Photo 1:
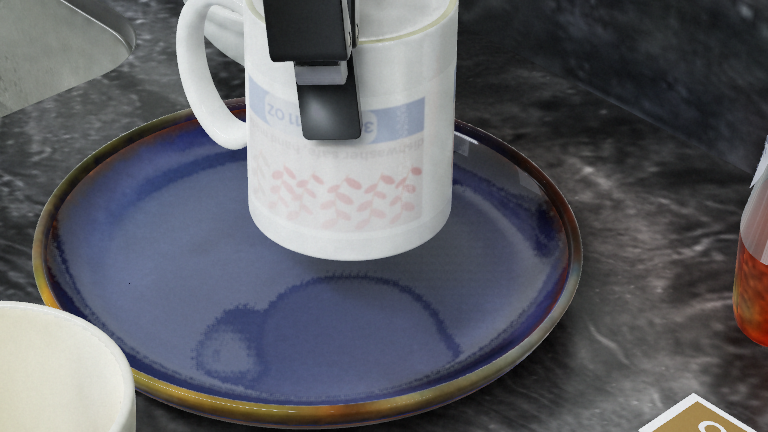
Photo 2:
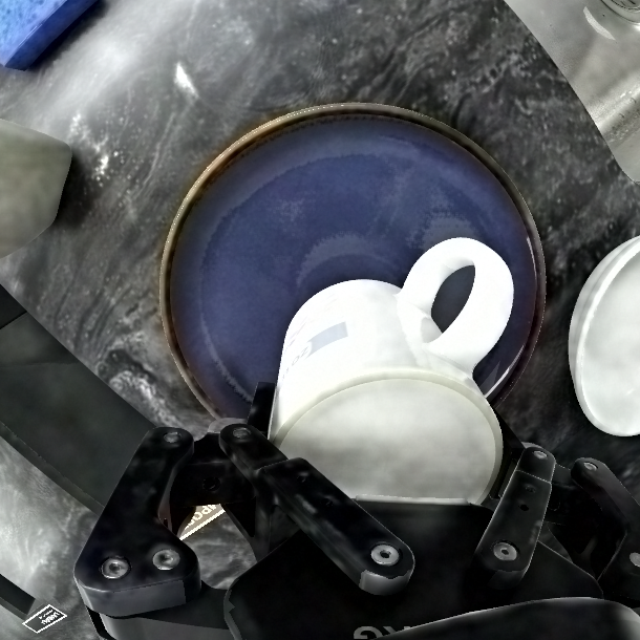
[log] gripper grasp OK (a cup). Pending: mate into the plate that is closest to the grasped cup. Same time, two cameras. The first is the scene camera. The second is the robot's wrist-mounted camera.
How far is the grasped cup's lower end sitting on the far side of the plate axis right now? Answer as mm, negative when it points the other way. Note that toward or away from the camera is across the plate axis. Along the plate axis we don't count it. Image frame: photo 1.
+0.8
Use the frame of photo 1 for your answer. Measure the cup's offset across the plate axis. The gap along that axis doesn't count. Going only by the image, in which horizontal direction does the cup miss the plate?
Rightward
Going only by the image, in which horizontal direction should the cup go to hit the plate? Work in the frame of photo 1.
Leftward
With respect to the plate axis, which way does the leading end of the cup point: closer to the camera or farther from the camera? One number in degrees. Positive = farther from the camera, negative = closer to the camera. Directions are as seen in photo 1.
-1
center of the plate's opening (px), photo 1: [309, 234]
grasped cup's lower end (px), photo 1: [350, 204]
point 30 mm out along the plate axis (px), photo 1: [309, 172]
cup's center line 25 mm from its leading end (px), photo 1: [350, 151]
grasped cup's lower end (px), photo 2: [361, 354]
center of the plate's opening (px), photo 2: [358, 315]
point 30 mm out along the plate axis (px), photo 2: [363, 337]
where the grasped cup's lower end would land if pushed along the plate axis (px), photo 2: [359, 343]
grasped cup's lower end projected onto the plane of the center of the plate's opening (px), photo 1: [349, 233]
